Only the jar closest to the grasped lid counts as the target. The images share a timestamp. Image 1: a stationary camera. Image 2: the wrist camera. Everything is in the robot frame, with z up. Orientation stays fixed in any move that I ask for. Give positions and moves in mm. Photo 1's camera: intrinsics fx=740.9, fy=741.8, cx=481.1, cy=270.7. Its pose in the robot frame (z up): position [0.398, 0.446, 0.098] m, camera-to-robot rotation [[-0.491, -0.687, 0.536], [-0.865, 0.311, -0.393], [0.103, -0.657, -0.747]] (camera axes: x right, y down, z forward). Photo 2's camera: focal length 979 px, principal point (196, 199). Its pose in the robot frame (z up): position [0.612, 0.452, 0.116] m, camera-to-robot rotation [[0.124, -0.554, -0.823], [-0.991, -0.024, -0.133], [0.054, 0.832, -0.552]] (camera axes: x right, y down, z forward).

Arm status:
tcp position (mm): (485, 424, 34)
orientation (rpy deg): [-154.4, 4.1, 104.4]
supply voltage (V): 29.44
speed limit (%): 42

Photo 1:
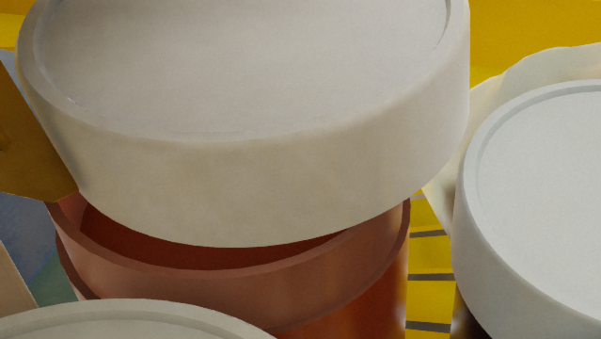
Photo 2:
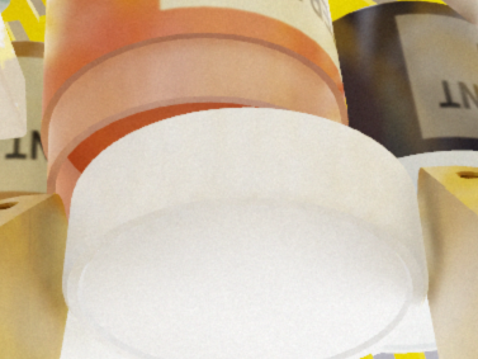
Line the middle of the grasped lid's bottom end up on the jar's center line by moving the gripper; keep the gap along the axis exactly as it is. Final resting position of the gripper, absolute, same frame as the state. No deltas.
(485, 431, 34)
